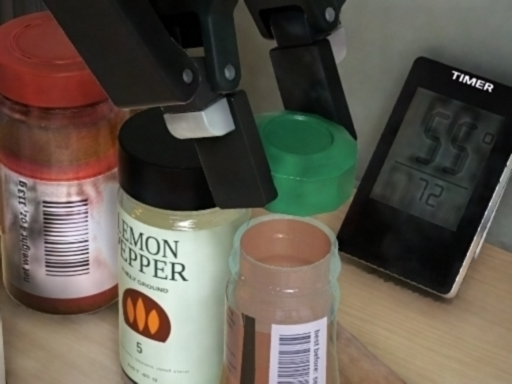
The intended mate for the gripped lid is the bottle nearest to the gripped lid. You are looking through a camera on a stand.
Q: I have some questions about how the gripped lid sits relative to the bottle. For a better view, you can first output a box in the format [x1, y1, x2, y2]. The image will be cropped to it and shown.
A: [130, 120, 360, 350]
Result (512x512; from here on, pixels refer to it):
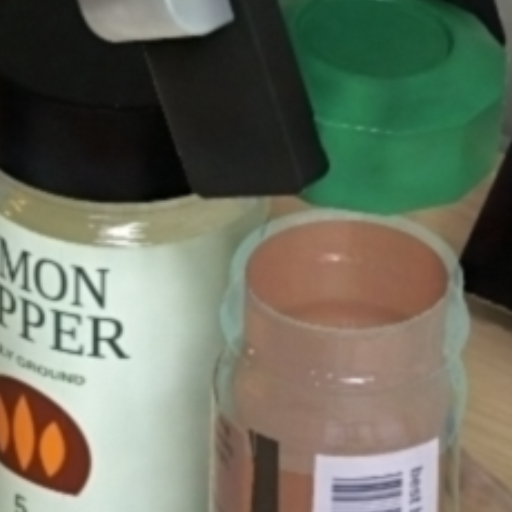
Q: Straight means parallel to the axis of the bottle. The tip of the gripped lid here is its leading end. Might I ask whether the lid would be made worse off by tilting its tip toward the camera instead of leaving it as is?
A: No
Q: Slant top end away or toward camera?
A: away
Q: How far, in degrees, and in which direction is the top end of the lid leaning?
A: 5° to the right
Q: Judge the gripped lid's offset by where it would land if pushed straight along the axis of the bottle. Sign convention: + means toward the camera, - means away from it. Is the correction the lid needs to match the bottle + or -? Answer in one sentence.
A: The correction is -.
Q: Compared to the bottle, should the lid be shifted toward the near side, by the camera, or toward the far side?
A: Toward the far side, 2 mm.
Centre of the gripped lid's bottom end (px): x=359, y=133
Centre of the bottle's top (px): x=346, y=269
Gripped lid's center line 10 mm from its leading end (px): x=368, y=76
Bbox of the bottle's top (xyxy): [231, 206, 462, 334]
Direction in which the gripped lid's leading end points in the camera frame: [-0.11, 0.82, 0.56]
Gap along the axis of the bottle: 25 mm
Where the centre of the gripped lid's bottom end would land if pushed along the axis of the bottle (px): x=352, y=277
